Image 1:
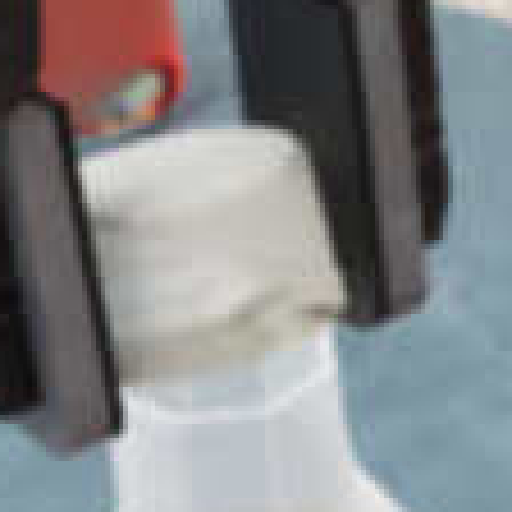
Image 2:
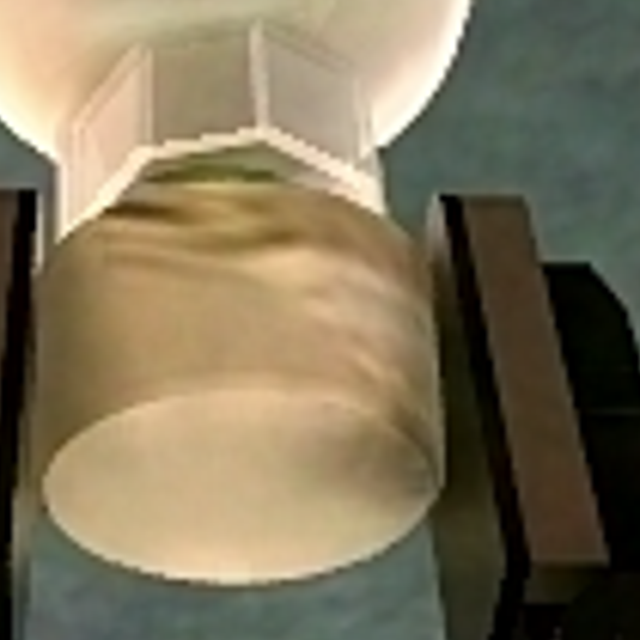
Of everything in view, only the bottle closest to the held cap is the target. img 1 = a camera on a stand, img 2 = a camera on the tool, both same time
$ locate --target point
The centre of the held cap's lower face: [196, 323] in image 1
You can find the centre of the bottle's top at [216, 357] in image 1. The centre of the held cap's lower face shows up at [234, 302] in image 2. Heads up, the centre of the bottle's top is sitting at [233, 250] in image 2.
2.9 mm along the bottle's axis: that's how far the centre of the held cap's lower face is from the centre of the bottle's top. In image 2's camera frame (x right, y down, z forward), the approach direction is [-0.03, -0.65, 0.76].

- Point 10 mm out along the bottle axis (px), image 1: [203, 272]
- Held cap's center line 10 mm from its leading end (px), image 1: [175, 234]
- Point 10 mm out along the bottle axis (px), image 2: [238, 342]
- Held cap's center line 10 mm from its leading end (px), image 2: [236, 411]
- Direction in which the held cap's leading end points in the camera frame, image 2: [-0.01, -0.77, 0.63]
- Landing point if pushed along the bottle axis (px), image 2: [233, 276]
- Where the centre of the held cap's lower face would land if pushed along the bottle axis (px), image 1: [200, 347]
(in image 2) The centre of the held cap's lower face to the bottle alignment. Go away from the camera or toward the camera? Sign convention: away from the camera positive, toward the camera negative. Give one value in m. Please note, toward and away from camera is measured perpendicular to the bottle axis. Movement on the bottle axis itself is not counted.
-0.0029
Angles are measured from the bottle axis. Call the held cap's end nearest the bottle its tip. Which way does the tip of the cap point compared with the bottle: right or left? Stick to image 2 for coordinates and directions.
Right
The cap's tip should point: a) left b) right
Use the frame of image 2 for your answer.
a
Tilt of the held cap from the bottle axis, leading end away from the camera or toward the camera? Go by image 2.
Toward
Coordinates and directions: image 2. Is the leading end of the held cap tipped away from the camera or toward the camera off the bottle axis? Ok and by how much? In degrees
10° toward
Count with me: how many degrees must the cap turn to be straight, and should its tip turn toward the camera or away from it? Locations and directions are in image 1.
10 degrees, away from the camera.
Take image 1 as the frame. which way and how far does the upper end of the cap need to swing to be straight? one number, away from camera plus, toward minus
-10°
